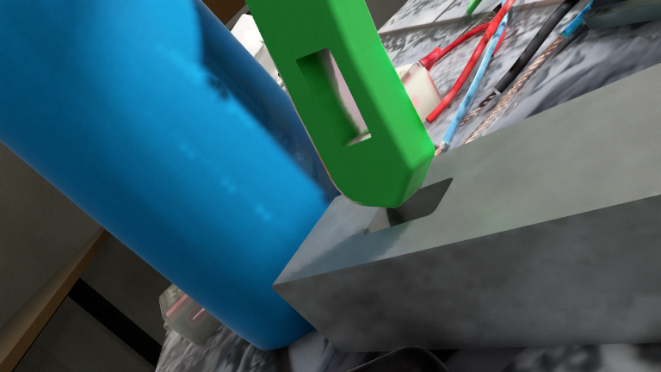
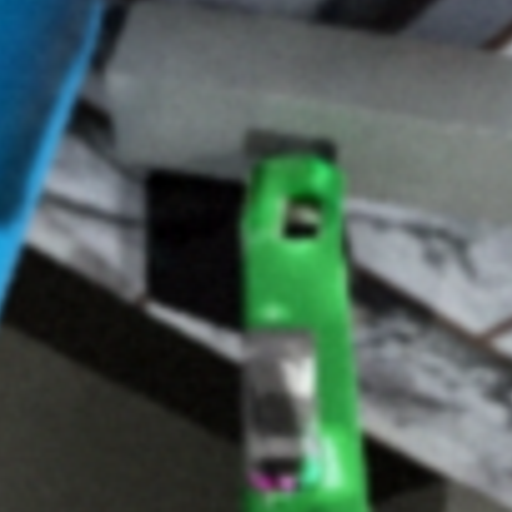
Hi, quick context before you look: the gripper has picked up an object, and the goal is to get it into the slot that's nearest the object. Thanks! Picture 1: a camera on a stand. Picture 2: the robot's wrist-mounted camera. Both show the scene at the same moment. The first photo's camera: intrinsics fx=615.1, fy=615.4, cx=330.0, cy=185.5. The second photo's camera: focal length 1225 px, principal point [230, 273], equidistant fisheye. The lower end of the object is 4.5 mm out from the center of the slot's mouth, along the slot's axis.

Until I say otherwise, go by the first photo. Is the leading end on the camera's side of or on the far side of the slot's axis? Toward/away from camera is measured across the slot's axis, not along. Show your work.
The first photo: leading end at [395, 200], slot at [405, 207]
The second photo: leading end at [294, 169], slot at [287, 148]
Let g be the gap along the axis, d the offset away from the first photo's camera, and s the offset to the right in the first photo
s ≈ -0.6 mm
In the first photo it looks 2.8 mm out along the axis: 0.94 g + 0.35 d = 2.8
In the second photo it looks 3.2 mm across the axis (right is positive): -0.88 d + 0.48 s = 3.2
Solving: g = 4.5 mm, d = -4.0 mm
Answer: Camera's side

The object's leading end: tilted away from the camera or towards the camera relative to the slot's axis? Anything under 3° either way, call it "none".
none

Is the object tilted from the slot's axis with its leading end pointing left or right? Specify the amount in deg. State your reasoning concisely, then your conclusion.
Leading end at [395, 200]
30 mm back along its center line: [340, 78]
If it were straight, that would be at [303, 104]
The difference has a component of 44.0 px right
At about 4.67 px/mm, that's 44.0 / 4.67 = 9.4 mm
Its tail end leans asin(9.4 / 30) = 18° that way, so its leading end points left
Answer: Left, 18°
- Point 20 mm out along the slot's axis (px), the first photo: [348, 147]
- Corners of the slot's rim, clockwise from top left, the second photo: [239, 126], [337, 141], [334, 170], [239, 155]
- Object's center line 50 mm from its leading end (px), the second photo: [295, 289]
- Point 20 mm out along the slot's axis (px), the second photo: [272, 204]
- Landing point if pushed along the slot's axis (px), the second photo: [297, 156]
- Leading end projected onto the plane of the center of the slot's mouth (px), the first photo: [408, 213]
